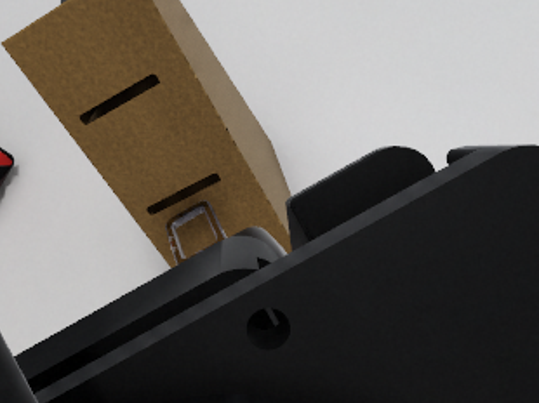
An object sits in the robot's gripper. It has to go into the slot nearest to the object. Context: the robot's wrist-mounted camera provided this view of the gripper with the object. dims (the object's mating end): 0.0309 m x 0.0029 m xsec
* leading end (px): (186, 211)
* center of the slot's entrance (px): (182, 194)
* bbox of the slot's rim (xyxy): [146, 173, 220, 215]
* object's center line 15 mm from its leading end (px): (194, 232)
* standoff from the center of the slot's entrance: 2 mm
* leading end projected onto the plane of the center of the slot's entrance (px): (186, 209)

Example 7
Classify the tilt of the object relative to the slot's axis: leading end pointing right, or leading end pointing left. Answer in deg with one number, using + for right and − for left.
-15

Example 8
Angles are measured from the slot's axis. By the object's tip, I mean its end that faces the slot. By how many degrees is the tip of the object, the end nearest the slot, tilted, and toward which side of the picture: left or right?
15° to the left

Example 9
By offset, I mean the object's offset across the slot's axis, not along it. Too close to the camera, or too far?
Too far.
